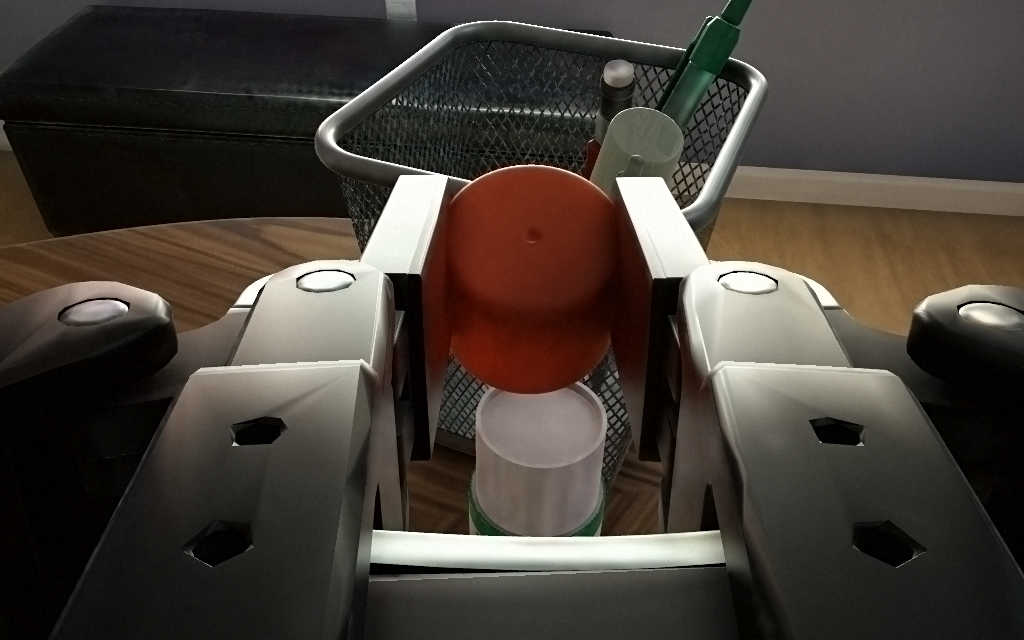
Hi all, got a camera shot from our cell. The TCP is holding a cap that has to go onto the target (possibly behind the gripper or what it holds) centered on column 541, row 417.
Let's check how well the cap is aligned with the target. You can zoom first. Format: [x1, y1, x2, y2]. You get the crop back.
[290, 120, 770, 600]
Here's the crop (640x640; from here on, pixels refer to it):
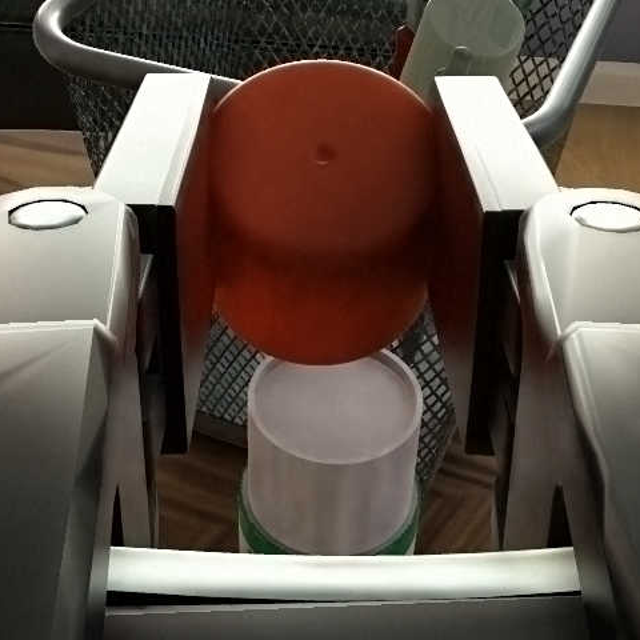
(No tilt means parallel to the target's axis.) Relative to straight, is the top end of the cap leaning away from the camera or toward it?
It leans 20 degrees toward the camera.
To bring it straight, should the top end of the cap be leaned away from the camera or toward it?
Lean it 20 degrees away from the camera.
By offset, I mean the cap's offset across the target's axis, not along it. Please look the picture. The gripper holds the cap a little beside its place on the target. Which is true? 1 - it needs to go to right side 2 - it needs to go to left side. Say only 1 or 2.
1
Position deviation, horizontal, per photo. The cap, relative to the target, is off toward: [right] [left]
Left
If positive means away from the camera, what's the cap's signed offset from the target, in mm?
-3.8 mm
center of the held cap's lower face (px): (317, 263)
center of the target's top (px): (335, 396)
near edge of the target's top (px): (332, 464)
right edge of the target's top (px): (423, 400)
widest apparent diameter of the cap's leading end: 227 px
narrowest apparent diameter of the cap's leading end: 196 px
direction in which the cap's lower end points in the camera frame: [-0.01, 0.50, 0.87]
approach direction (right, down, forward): [-0.02, 0.77, 0.64]
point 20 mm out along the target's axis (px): (342, 281)
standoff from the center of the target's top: 25.8 mm
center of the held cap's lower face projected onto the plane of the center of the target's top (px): (311, 415)
